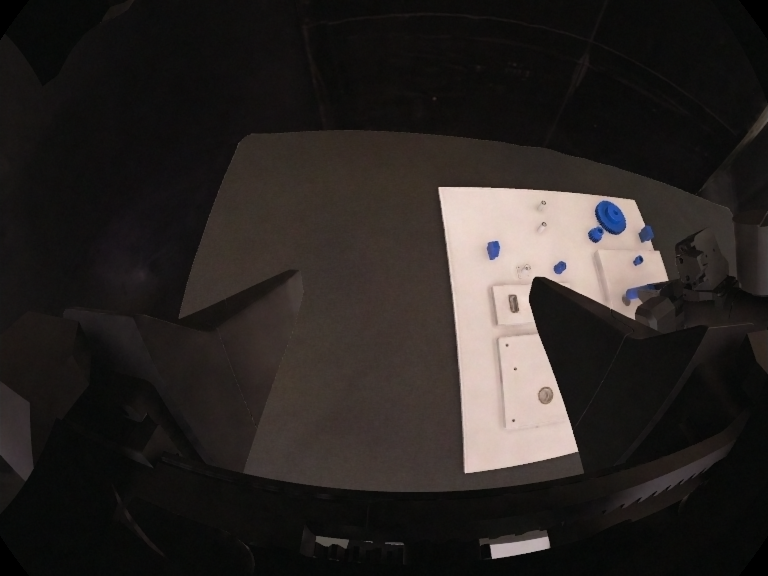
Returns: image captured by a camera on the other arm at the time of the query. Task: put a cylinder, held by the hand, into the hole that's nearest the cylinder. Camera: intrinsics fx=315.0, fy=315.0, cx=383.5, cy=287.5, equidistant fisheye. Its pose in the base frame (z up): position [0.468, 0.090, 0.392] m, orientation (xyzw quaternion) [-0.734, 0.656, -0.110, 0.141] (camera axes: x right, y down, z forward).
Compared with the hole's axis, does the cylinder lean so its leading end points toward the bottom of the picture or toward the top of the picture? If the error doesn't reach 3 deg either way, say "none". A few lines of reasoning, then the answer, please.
Leading end at [629, 294]
10 mm back along its center line: [633, 293]
If it were straight, that would be at [633, 291]
The difference has a component of 1.5 px toward the bottom of the picture
At about 0.71 px/mm, that's 1.5 / 0.71 = 2.1 mm
Its rear end leans asin(2.1 / 10) = 12° that way, so its leading end points toward the top of the picture
Answer: Up
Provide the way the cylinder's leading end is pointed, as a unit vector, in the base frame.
[0.23, 0.00, -0.97]
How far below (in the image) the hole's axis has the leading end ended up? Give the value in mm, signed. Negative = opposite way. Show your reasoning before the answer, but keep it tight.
Leading end at [629, 294], hole at [626, 300]
Gap along the axis ≈ 11.6 mm
Pushed straight in, it lands at [624, 297]
Its miss has a component of 3.6 px toward the top of the picture
Scale that way ≈ 0.68 px/mm
Offset = 3.6 / 0.68 = 5.3 mm
Answer: -5.3
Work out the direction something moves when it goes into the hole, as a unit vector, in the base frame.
[0.00, 0.00, -1.00]
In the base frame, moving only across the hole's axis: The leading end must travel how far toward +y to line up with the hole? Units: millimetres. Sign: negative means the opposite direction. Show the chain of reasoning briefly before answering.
Move toward the bottom of the picture ≈ 5.4 mm, along [-0.91, -0.42, 0.00]
Move further from the camera ≈ 0.5 mm, along [0.42, -0.91, 0.00]
y: 5.4 × -0.42 + 0.5 × -0.91 = -2.7 mm
Answer: -2.7
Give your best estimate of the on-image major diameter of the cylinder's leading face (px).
11
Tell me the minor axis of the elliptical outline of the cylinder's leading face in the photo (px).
8
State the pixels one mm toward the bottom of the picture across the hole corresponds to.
0.7
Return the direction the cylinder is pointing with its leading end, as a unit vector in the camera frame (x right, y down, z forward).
[0.05, 0.13, 0.99]
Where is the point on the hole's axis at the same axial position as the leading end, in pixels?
[631, 297]
